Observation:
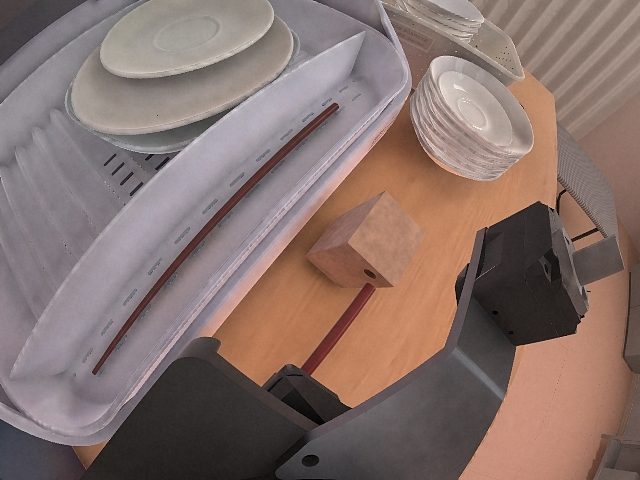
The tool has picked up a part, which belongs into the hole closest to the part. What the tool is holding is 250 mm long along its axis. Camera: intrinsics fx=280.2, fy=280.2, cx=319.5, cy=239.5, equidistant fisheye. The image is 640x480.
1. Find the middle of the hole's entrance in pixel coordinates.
[370, 274]

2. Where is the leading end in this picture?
[370, 286]

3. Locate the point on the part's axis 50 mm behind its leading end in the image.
[312, 363]

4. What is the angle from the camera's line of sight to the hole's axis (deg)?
69 deg

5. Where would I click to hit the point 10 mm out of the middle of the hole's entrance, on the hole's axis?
[359, 288]

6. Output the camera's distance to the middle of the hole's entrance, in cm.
14.9 cm

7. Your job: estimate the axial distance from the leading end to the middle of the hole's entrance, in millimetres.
4.8 mm

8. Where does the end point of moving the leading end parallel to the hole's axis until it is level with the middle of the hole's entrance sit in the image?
[375, 279]

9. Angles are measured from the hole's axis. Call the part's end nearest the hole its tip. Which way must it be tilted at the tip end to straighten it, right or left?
left

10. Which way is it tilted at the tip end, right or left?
right

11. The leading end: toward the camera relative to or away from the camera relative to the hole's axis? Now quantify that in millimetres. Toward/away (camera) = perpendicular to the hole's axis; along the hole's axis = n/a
Away, 1.9 mm

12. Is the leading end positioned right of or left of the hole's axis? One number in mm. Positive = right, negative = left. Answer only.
4.1

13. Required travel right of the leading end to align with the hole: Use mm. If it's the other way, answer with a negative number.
-4.1
